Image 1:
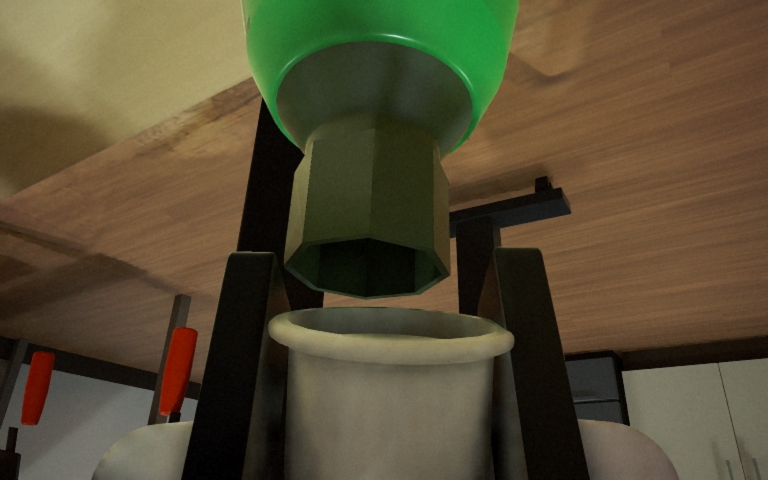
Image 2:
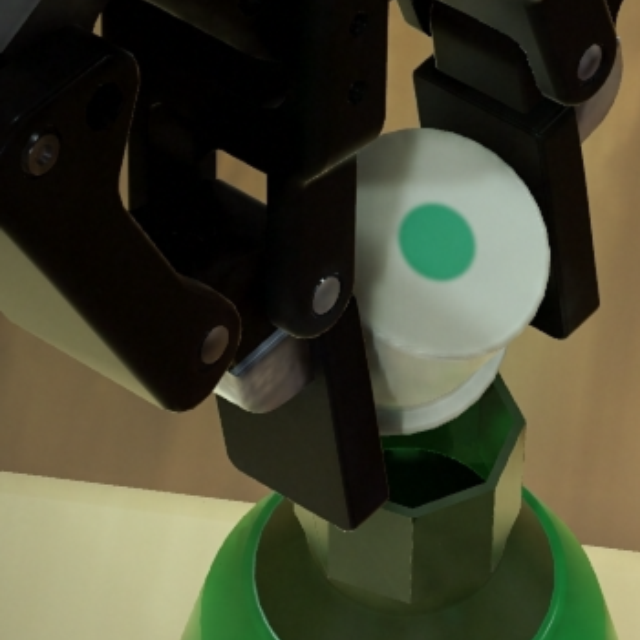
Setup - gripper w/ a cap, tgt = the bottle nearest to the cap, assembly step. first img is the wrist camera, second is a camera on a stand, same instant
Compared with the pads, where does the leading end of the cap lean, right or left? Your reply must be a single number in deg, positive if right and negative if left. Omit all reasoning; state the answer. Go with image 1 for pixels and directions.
2
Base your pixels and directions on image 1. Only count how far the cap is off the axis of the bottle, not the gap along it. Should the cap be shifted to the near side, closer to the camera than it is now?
No
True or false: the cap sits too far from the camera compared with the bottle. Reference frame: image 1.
False
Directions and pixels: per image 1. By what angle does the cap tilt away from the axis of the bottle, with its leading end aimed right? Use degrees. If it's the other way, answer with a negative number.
0
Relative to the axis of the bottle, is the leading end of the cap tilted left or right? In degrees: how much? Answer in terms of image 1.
0°
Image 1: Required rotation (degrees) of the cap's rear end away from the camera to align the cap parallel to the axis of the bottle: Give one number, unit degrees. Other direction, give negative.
-26
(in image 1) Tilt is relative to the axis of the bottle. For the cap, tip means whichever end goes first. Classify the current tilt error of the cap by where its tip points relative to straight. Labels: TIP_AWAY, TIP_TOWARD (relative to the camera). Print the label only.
TIP_TOWARD
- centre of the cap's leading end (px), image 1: (392, 320)
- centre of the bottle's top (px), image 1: (367, 271)
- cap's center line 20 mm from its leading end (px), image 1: (386, 455)
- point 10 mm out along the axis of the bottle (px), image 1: (364, 326)
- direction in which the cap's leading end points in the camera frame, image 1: [0.04, -1.00, 0.01]
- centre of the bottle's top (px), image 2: (410, 422)
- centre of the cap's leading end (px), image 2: (373, 299)
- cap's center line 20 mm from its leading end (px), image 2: (426, 251)
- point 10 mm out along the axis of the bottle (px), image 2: (411, 376)
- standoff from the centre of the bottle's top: 12.2 mm
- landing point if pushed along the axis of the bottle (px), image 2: (372, 356)
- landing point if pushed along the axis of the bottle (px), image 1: (394, 246)
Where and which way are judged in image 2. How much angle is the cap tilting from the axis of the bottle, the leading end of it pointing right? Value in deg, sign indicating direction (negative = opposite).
-19
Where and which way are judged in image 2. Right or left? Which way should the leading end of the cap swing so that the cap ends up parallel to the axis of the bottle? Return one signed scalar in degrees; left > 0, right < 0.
-19
